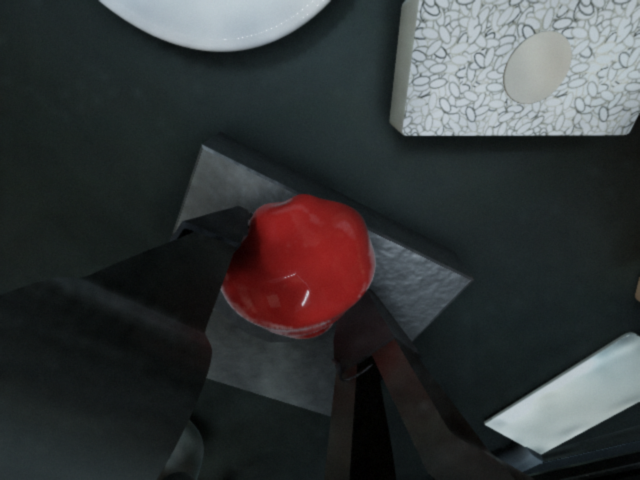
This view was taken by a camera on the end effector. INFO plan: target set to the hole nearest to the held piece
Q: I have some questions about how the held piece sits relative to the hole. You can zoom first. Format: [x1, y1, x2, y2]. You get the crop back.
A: [120, 20, 500, 400]
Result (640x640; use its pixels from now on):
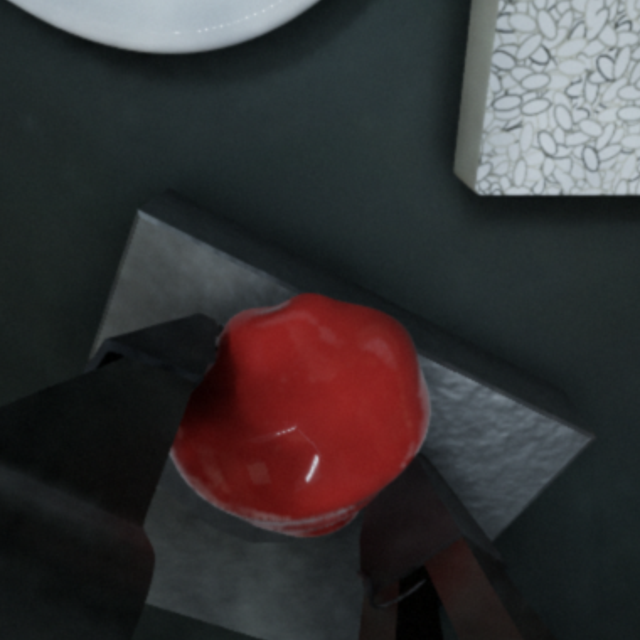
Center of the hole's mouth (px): [257, 463]
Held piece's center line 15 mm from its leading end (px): [307, 457]
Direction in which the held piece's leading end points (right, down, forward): [-0.10, -0.49, 0.87]
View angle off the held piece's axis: 34 deg
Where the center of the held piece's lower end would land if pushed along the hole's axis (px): [305, 391]

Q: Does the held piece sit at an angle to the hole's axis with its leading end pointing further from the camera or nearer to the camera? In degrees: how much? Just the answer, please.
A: 2 deg further

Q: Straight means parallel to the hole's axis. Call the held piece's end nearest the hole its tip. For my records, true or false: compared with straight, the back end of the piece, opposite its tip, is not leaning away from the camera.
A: True

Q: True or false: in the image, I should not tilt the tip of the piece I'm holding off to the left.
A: True

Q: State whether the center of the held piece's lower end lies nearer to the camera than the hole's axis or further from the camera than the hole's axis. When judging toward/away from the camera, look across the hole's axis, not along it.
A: Nearer
